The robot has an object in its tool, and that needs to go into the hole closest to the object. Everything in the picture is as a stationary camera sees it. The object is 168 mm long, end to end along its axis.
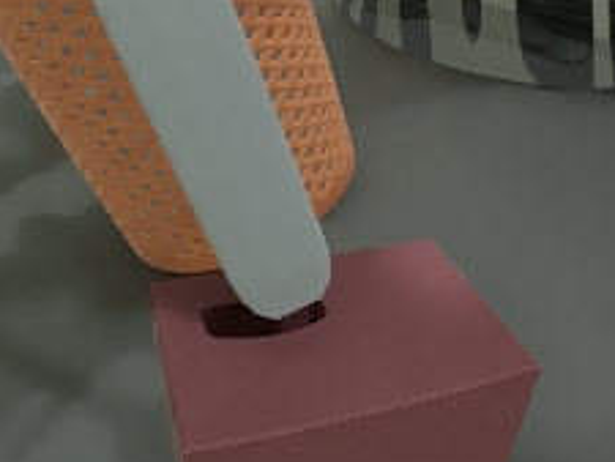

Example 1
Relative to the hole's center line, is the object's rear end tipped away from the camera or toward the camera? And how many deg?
toward, 7°

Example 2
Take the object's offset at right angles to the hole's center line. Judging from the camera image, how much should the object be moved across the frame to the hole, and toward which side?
3.7 mm toward the left

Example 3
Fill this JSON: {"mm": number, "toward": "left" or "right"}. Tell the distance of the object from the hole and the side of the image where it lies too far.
{"mm": 3.7, "toward": "right"}

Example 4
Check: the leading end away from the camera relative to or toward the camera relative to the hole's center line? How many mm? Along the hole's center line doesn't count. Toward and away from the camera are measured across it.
toward, 5.0 mm

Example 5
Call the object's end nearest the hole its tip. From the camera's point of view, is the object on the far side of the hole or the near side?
The near side

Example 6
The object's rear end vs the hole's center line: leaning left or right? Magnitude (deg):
left, 19°

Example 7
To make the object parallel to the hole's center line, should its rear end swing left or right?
right
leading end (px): [295, 303]
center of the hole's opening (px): [265, 316]
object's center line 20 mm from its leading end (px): [235, 165]
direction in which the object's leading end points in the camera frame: [0.33, 0.77, 0.55]
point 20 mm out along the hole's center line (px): [265, 177]
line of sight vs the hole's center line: 51°
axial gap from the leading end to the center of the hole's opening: 6.2 mm
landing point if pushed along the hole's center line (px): [294, 342]
